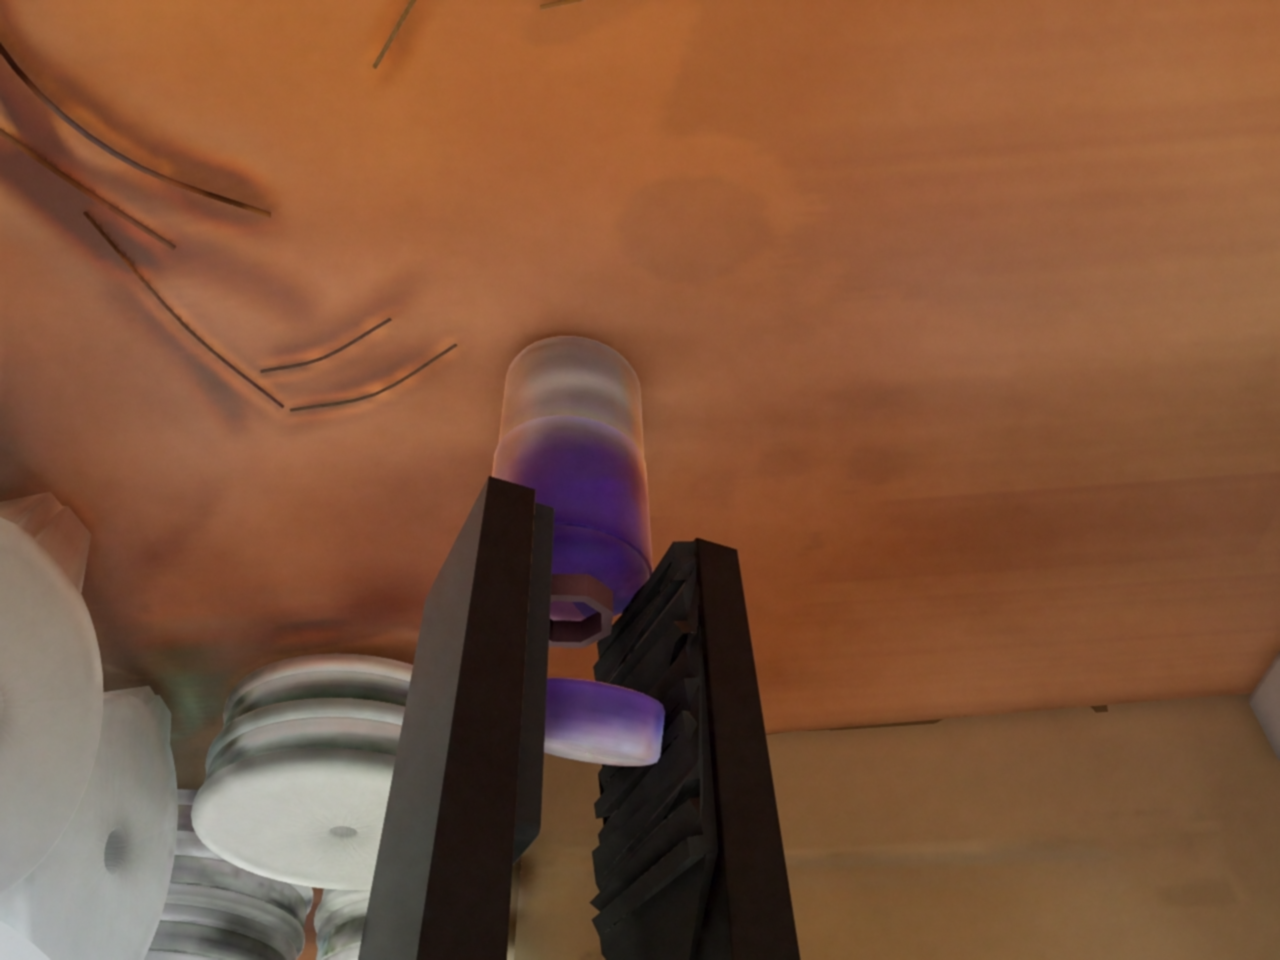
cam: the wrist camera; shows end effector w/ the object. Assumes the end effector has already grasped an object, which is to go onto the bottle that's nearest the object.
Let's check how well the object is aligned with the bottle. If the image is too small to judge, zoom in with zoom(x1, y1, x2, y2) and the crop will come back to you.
zoom(370, 340, 780, 750)
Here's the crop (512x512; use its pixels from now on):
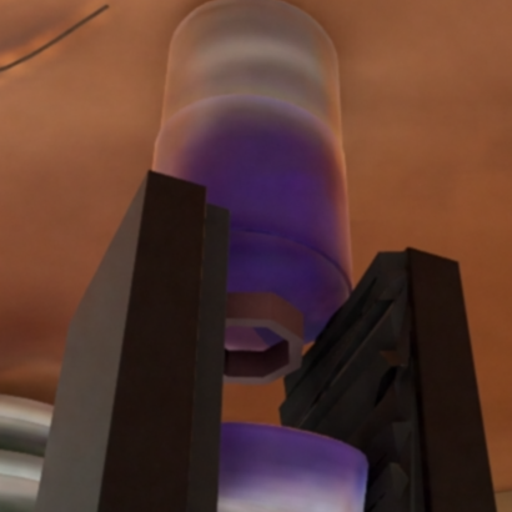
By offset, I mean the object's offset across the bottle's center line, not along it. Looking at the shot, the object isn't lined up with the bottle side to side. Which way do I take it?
Left
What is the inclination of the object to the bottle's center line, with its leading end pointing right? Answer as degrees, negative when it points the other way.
8
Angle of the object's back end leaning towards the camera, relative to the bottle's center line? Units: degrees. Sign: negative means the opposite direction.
-19
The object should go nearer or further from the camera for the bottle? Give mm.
Further, 10.0 mm.
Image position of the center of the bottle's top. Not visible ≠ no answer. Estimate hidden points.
(246, 352)
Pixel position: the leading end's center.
(282, 442)
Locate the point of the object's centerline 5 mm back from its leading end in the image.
(274, 493)
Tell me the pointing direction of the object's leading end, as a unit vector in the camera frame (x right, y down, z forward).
[0.13, -0.90, 0.41]
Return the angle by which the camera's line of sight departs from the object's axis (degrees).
78
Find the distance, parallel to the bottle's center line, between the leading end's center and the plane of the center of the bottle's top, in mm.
17.9 mm
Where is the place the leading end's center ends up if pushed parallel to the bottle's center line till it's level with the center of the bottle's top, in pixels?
(282, 298)
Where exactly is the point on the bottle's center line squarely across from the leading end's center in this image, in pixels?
(243, 493)
